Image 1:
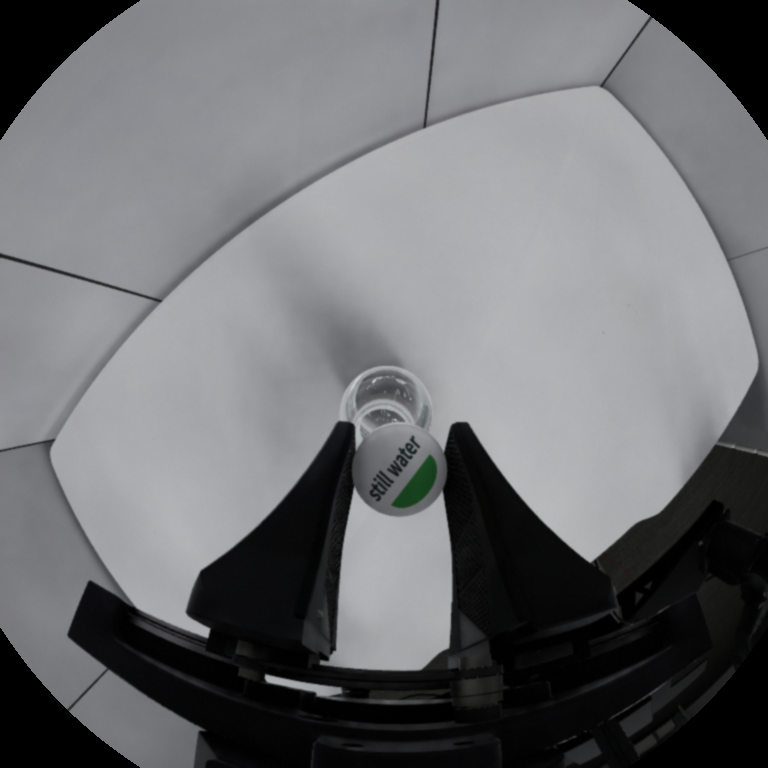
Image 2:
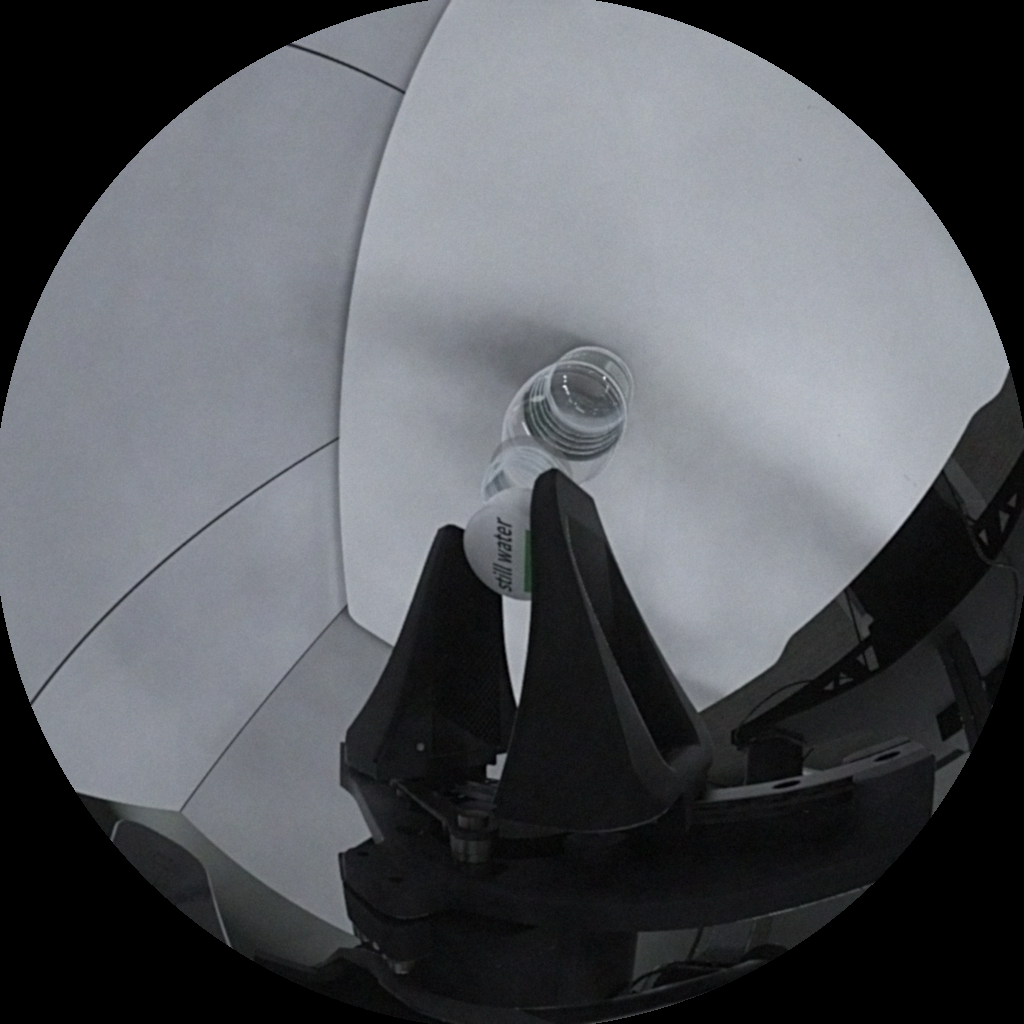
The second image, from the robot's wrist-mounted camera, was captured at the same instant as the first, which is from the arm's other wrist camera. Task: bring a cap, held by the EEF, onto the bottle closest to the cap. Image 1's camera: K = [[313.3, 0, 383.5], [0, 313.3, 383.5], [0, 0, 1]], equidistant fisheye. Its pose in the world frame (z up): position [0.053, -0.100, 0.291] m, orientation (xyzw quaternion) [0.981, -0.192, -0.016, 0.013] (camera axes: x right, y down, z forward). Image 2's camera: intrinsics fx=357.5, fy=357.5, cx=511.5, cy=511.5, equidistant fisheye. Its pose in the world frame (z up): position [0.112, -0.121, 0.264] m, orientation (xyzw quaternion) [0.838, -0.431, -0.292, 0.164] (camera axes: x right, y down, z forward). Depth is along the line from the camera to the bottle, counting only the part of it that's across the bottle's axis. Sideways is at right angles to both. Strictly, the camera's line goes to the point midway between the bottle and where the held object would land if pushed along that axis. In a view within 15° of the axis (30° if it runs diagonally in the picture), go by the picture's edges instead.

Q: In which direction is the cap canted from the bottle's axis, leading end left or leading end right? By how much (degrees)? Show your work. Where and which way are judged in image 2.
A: Leading end at [528, 536]
10 mm back along its center line: [513, 553]
If it were straight, that would be at [516, 557]
The difference has a component of 4.3 px left
At about 3.64 px/mm, that's 4.3 / 3.64 = 1.2 mm
Its back end leans asin(1.2 / 10) = 7° that way, so its leading end points right
Answer: right, 7°

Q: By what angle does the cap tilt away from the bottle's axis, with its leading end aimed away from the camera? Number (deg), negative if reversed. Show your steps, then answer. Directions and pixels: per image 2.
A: Leading end at [528, 536]
10 mm back along its center line: [513, 553]
If it were straight, that would be at [516, 557]
The difference has a component of 1.4 px toward the camera
At about 2.58 px/mm, that's 1.4 / 2.58 = 0.5 mm
Its back end leans asin(0.5 / 10) = 3° that way, so its leading end points away from the camera
Answer: 3

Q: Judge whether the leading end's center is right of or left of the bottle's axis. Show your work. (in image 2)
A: Leading end at [528, 536], bottle at [513, 500]
Gap along the axis ≈ 14.1 mm
Pushed straight on, it lands at [541, 511]
Its miss has a component of 29.8 px right
Scale that way ≈ 3.05 px/mm
Offset = 29.8 / 3.05 = 9.8 mm
Answer: right
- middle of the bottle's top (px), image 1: [382, 436]
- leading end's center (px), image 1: [399, 466]
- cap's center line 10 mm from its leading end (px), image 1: [399, 470]
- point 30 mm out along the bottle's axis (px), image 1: [379, 456]
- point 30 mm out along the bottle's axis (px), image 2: [474, 556]
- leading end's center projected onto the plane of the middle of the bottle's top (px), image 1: [398, 455]
